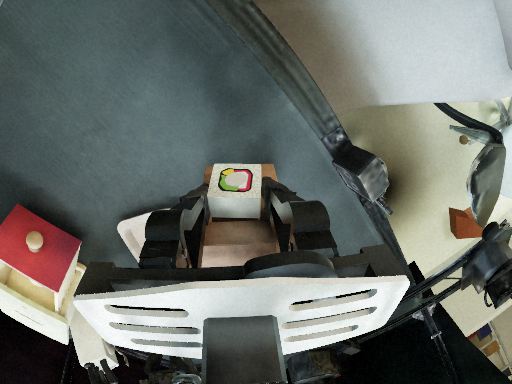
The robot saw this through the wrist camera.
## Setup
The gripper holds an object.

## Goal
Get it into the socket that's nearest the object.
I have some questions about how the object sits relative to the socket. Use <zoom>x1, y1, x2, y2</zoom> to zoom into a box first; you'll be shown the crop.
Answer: <zoom>170, 140, 290, 260</zoom>
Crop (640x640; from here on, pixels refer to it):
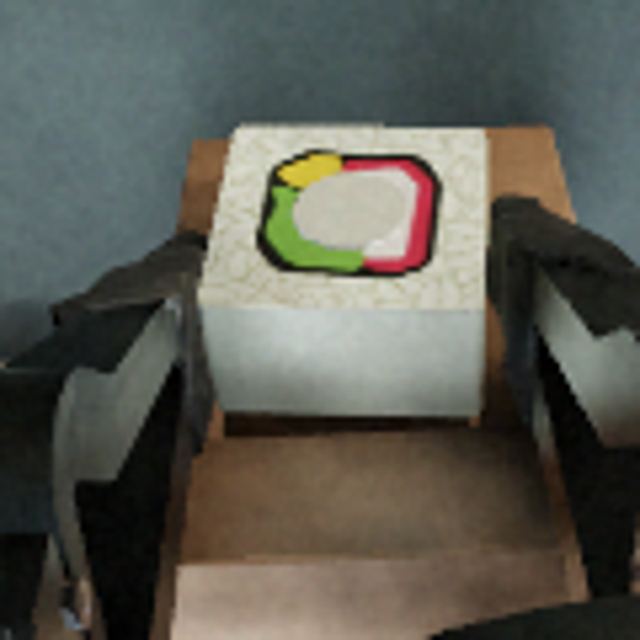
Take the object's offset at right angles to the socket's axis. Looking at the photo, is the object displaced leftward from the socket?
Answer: No
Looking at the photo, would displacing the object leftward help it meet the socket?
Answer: Yes
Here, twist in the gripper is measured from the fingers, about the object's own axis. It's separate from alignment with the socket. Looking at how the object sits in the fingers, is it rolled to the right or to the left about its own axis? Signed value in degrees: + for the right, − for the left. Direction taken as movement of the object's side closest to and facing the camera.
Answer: -5.5
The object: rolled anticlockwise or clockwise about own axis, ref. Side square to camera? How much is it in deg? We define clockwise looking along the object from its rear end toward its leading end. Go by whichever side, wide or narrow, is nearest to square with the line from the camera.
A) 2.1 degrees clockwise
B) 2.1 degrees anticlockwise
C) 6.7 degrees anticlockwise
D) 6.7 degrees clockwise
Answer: D
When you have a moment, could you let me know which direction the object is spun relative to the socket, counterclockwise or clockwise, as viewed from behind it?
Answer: Clockwise
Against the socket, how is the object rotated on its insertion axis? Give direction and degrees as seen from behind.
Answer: Clockwise 5.2°
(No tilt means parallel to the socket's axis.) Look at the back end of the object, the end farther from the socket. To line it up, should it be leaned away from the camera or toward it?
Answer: Away
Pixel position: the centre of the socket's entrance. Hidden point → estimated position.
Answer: (341,346)
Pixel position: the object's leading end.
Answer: (356,320)
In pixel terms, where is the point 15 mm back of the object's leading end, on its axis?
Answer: (352,245)
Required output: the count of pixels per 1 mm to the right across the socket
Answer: 6.7
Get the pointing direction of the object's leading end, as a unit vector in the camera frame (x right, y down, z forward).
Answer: [-0.01, 0.72, 0.70]
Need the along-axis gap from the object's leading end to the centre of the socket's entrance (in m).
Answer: 0.0047
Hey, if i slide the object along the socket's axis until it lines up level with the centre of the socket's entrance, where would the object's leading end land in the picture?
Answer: (358,345)
